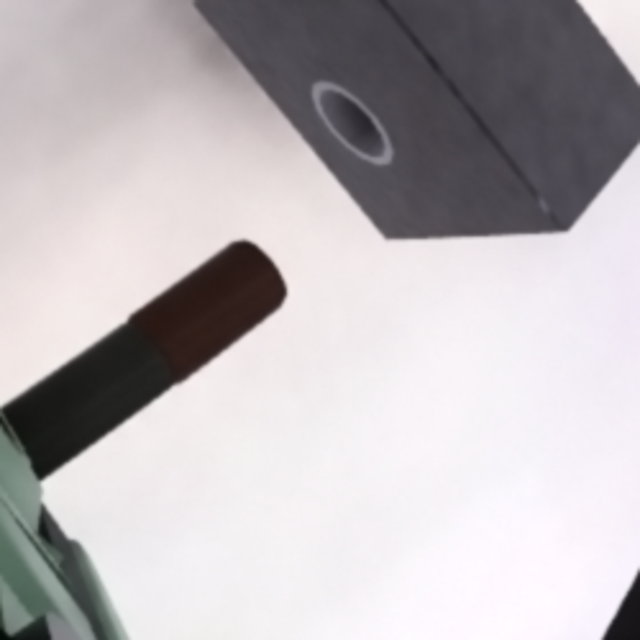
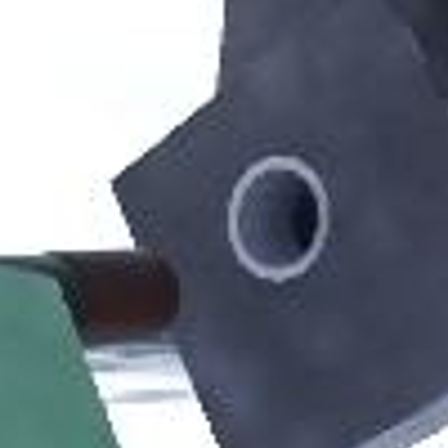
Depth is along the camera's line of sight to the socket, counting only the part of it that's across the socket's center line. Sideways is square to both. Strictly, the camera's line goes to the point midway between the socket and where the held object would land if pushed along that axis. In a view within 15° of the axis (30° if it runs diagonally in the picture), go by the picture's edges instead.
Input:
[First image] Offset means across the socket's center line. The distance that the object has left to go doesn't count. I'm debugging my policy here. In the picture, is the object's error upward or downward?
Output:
Downward

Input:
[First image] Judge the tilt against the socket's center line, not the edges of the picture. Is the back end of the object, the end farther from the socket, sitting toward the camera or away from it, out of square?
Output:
Toward the camera

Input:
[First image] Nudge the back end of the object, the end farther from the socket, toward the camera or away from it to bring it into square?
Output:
Away from it

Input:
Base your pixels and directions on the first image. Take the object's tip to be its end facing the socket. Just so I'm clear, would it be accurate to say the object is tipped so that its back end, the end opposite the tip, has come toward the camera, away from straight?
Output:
Yes

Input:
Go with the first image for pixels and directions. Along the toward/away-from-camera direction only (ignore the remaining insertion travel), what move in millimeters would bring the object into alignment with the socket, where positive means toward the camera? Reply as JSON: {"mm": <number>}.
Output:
{"mm": -7.3}

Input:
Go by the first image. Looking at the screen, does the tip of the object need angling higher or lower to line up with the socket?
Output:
Higher
